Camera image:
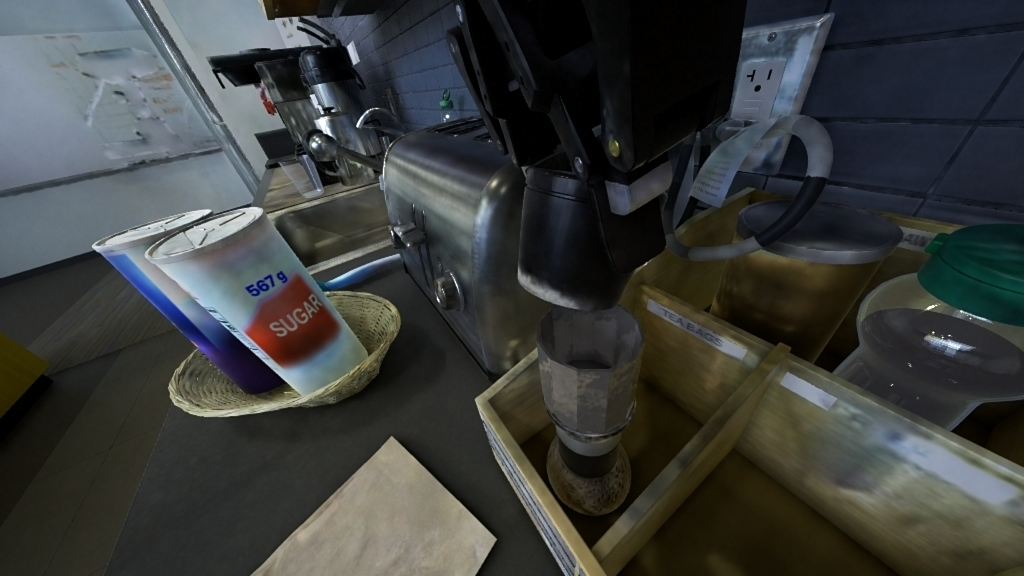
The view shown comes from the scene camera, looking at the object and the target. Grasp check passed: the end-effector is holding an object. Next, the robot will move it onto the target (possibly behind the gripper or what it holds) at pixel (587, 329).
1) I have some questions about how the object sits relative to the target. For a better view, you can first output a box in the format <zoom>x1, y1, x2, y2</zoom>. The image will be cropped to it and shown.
<zoom>440, 150, 740, 450</zoom>
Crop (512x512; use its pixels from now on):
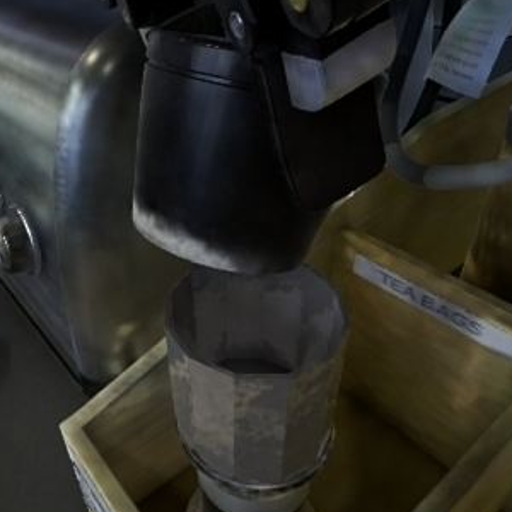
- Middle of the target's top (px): [252, 306]
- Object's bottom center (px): [216, 235]
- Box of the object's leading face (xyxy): [131, 203, 304, 277]
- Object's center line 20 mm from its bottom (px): [235, 169]
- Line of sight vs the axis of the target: 46°
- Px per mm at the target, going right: 3.7
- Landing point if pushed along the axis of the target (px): [218, 268]
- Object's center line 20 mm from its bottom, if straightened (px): [214, 175]
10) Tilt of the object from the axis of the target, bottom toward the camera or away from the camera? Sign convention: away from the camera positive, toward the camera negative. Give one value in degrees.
-16
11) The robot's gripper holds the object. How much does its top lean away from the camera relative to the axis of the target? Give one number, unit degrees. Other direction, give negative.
16
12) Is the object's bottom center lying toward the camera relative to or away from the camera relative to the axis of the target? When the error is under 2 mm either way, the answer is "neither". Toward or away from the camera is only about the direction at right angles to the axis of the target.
Away
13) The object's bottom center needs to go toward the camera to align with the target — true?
Yes
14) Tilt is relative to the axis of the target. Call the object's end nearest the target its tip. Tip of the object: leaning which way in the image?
Left
